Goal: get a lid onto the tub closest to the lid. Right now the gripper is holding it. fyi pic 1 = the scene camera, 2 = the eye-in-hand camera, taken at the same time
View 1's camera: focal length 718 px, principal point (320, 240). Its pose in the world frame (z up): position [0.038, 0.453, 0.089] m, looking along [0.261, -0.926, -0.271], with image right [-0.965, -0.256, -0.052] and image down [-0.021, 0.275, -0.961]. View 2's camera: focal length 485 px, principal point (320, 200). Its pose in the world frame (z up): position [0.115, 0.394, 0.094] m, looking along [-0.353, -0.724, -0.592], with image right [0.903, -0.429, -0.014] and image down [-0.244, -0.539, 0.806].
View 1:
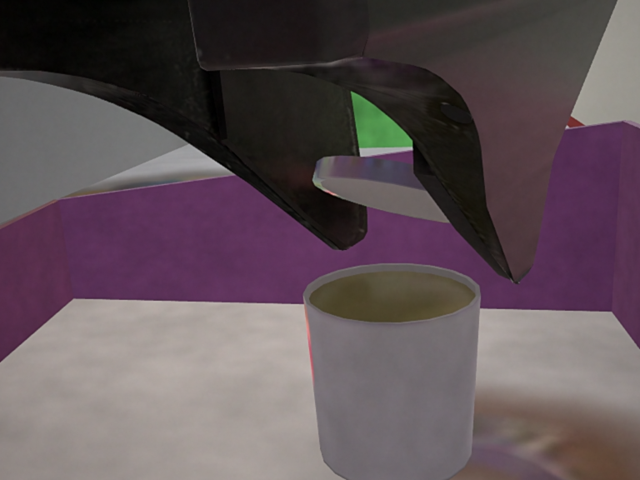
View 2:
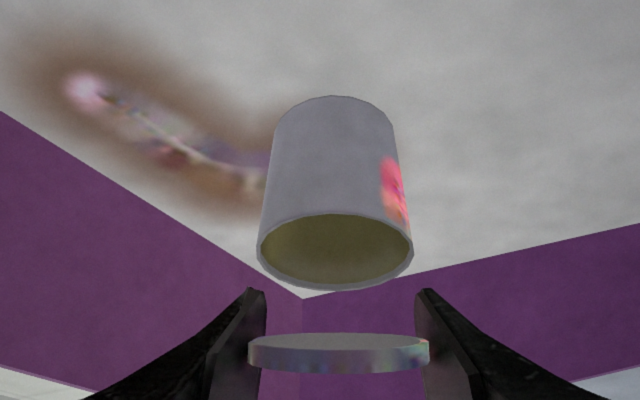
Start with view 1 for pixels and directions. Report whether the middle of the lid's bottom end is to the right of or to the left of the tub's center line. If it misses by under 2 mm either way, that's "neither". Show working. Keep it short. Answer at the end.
Leading end at (405, 202), tub at (391, 289)
Gap along the axis ≈ 20.6 mm
Pushed straight on, it lands at (407, 279)
Its miss has a component of 16.3 px to the right
Scale that way ≈ 3.95 px/mm
Offset = 16.3 / 3.95 = 4.1 mm
Answer: Right
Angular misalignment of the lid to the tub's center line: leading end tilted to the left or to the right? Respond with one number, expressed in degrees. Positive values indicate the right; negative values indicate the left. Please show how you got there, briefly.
Leading end at (405, 202)
10 mm back along its center line: (413, 163)
If it were straight, that would be at (404, 162)
The difference has a component of 9.4 px to the right
At about 4.03 px/mm, that's 9.4 / 4.03 = 2.3 mm
Its rear end leans asin(2.3 / 10) = 13° that way, so its leading end points to the left
Answer: -13
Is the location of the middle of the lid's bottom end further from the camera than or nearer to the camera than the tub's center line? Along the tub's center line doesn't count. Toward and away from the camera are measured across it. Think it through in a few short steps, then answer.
View 1: leading end at (405, 202), tub at (391, 289)
View 2: leading end at (337, 340), tub at (334, 256)
Let g be the gap along the axis, d the offset away from view 1's camera, and s the offset to the right in view 1
s ≈ 4.1 mm
In view 1 it looks 21.9 mm out along the axis: 0.94 g + 0.34 d = 21.9
In view 2 it looks 0.6 mm across the axis (right is positive): 0.55 d - 0.84 s = 0.6
Solving: g = 20.6 mm, d = 7.4 mm
Answer: Further
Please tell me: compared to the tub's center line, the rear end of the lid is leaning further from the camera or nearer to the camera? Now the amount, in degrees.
Further, 22 degrees
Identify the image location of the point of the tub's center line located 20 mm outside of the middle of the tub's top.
(388, 212)
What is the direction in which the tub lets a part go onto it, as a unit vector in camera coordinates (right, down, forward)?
[0.05, 0.96, 0.27]
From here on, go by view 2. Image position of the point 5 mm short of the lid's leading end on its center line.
(337, 359)
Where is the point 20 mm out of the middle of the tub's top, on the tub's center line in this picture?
(335, 325)
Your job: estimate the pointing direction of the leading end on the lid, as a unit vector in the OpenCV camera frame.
[0.00, -0.98, 0.19]
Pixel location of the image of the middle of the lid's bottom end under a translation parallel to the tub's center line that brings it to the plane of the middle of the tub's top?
(336, 271)
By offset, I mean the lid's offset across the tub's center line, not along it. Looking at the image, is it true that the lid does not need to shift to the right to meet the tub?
Yes
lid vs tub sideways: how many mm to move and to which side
0.6 mm, left
